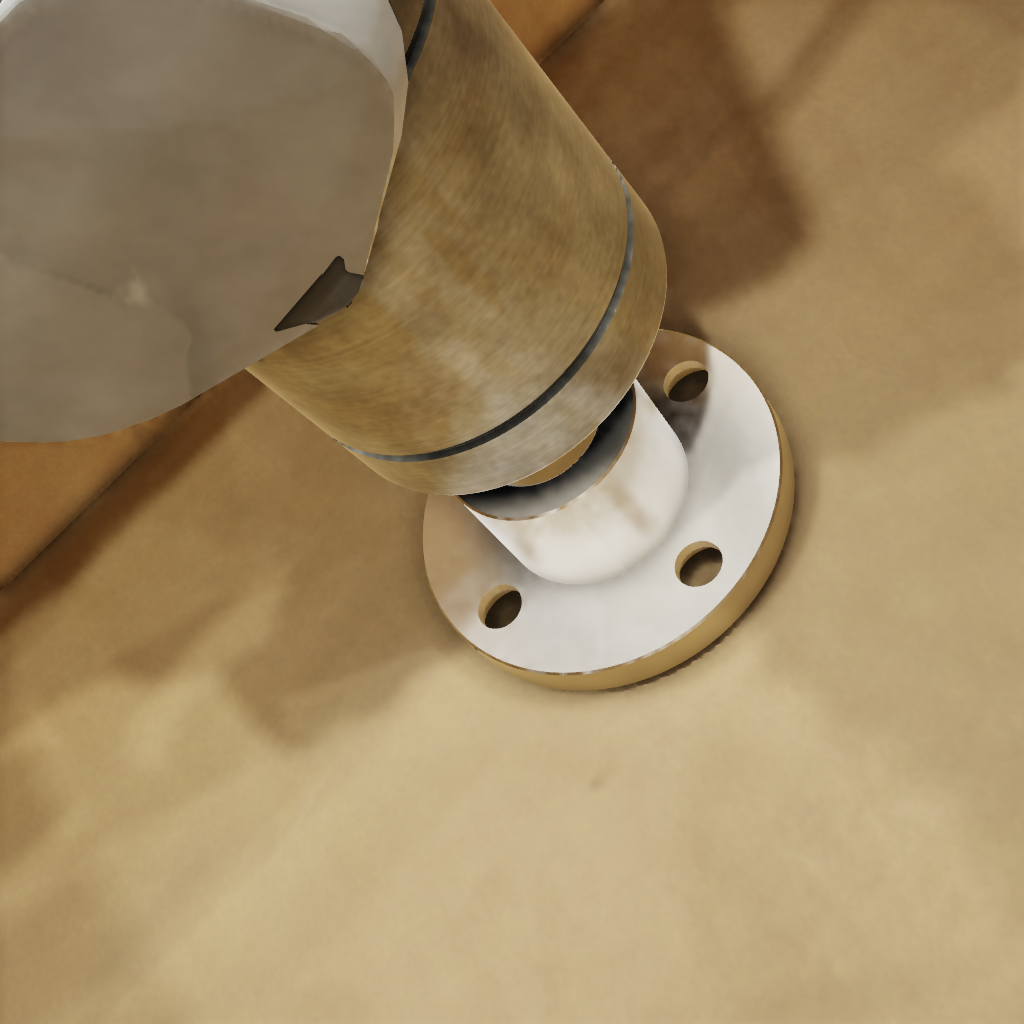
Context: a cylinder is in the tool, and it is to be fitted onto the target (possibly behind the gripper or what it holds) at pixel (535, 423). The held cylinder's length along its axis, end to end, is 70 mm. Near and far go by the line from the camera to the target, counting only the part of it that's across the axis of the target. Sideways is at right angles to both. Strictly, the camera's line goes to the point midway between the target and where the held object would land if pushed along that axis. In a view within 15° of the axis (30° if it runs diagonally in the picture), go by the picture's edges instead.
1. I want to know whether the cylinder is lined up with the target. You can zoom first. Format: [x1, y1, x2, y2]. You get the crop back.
[250, 60, 850, 660]
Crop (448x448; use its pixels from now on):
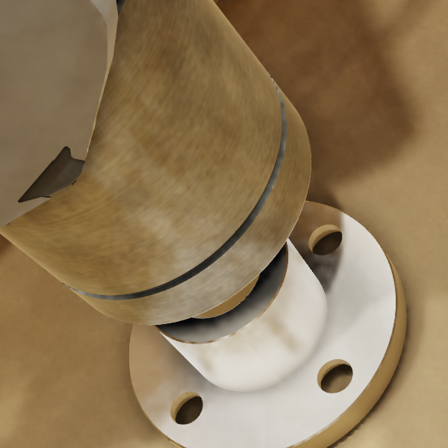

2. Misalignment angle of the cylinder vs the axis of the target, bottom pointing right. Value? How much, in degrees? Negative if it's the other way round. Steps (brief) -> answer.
Bottom at x=183, y=198
20 mm back along its center line: x=125, y=139
If it were straight, that would be at x=132, y=135
The difference has a component of 7.9 px left
At about 5.94 px/mm, that's 7.9 / 5.94 = 1.3 mm
Its top leans asin(1.3 / 20) = 4° that way, so its bottom points right
Answer: 4

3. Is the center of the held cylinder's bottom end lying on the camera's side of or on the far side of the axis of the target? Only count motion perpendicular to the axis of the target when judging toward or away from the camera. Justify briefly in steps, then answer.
Bottom at x=183, y=198, target at x=213, y=271
Gap along the axis ≈ 3.9 mm
Pushed straight on, it lands at x=192, y=209
Its miss has a component of 60.6 px away from the camera
Scale that way ≈ 4.2 px/mm
Offset = 60.6 / 4.2 = 14.4 mm
Answer: Far side

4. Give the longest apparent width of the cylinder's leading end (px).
284 px

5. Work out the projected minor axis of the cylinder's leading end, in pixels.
204 px

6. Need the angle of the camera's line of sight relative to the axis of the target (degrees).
40°
